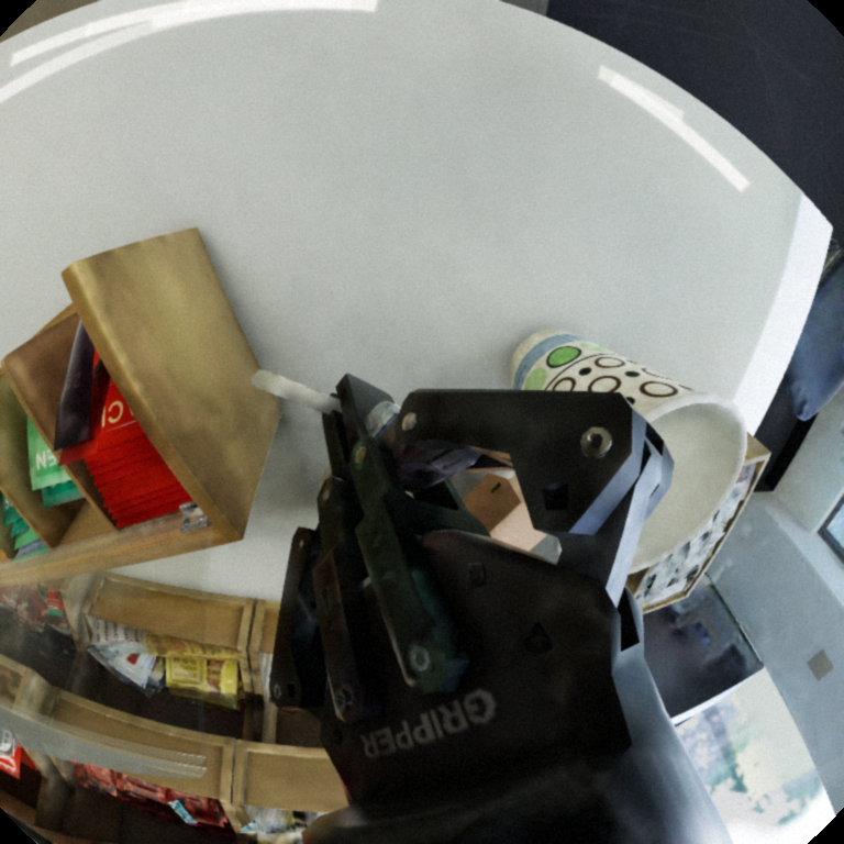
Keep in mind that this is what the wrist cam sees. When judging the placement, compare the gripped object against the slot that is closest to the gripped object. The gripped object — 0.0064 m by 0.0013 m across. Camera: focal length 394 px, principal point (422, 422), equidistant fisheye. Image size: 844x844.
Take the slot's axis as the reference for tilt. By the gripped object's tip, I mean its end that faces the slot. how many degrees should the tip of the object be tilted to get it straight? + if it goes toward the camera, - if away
+5°
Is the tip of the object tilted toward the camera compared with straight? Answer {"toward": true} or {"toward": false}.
{"toward": false}
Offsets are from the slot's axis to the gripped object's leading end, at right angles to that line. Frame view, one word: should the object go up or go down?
down
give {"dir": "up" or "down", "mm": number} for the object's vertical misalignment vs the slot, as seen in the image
{"dir": "up", "mm": 9.7}
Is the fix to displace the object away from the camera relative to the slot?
Yes
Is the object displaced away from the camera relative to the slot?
No
